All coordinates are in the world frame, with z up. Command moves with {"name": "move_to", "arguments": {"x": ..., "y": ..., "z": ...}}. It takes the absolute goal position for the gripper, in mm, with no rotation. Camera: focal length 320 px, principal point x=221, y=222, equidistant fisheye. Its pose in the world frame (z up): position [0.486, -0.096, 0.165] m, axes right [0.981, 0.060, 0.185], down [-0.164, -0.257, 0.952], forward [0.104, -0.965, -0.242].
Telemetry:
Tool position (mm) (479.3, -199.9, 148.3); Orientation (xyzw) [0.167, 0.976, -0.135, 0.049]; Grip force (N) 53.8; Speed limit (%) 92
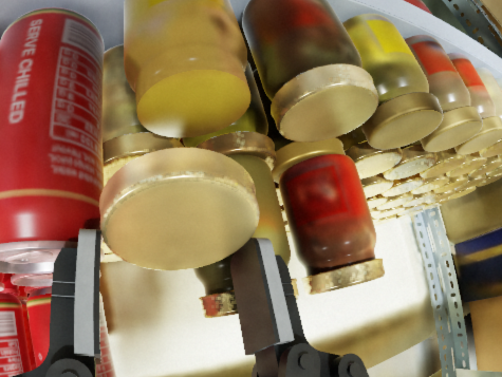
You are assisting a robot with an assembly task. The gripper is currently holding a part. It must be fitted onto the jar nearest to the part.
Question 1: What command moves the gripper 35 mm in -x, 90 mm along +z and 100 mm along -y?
{"name": "move_to", "arguments": {"x": 444.3, "y": -299.9, "z": 238.3}}

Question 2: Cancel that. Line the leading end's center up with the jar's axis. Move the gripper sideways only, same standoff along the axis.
{"name": "move_to", "arguments": {"x": 490.5, "y": -200.5, "z": 148.3}}
